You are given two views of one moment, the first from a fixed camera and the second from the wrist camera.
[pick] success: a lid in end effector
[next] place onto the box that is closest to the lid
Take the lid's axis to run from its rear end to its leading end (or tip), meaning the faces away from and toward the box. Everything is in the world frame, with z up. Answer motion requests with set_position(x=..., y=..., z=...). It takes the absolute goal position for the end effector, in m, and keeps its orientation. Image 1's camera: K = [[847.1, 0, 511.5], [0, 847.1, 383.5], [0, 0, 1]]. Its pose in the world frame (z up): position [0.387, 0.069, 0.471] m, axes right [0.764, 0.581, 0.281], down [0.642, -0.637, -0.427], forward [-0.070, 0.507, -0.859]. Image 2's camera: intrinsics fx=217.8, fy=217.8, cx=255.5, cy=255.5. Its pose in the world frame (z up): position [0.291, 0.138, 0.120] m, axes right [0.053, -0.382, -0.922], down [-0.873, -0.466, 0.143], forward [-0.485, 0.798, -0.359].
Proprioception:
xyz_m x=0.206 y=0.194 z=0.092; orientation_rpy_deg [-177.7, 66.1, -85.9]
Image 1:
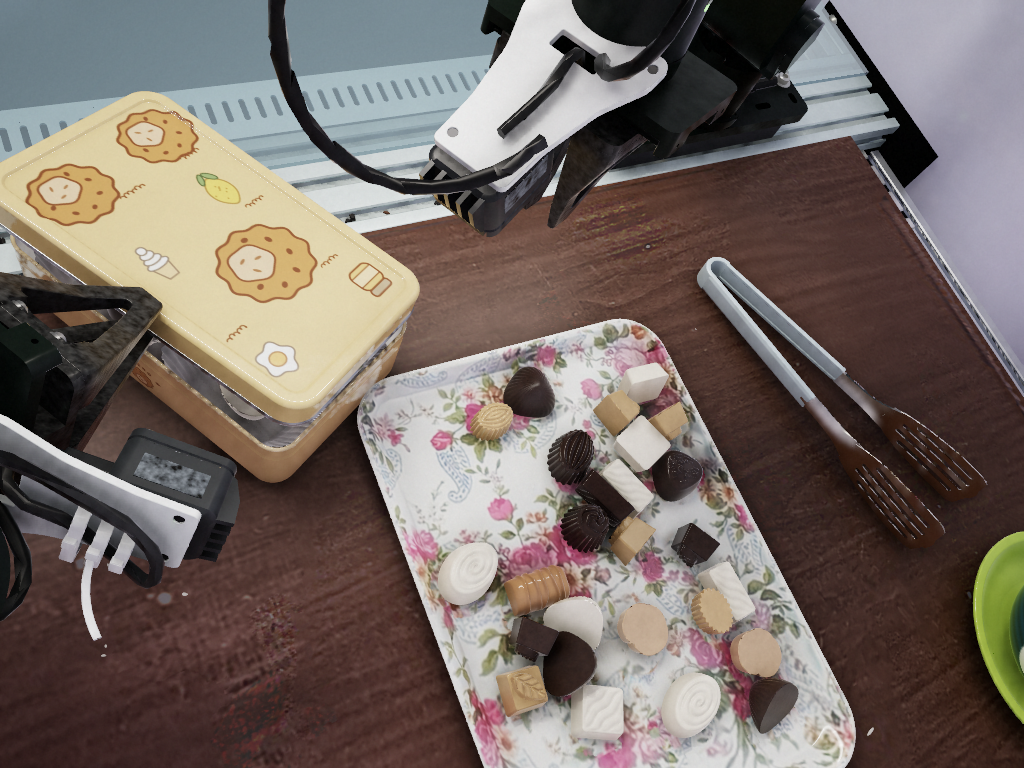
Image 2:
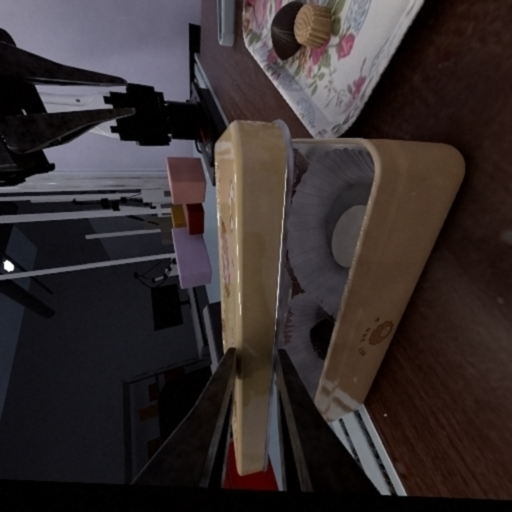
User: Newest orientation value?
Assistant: [-177.7, 66.1, -85.9]

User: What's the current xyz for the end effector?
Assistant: x=0.206 y=0.194 z=0.092

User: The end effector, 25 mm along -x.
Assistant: set_position(x=0.181, y=0.194, z=0.092)
